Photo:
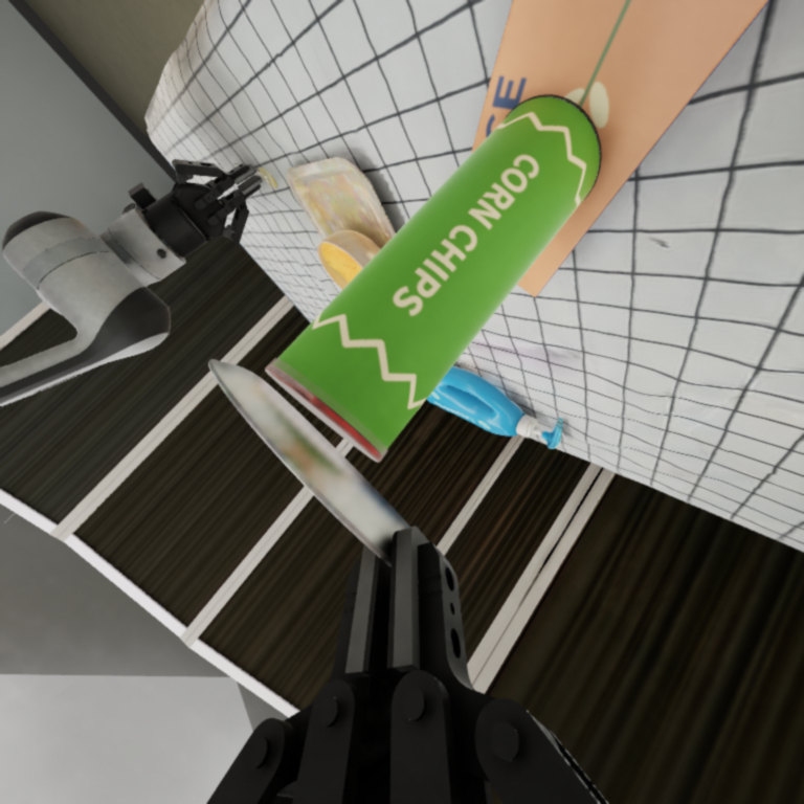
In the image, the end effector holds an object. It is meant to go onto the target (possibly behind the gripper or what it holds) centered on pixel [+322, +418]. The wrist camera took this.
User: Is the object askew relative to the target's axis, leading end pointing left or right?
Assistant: Right
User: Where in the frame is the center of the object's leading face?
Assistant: [340, 456]
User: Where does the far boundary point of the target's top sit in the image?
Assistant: [323, 422]
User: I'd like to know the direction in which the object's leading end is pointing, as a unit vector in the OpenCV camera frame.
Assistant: [0.69, -0.69, 0.21]
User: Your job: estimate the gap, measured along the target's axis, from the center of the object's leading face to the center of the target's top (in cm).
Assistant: 0.84
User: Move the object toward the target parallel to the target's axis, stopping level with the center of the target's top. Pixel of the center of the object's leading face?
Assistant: [351, 442]
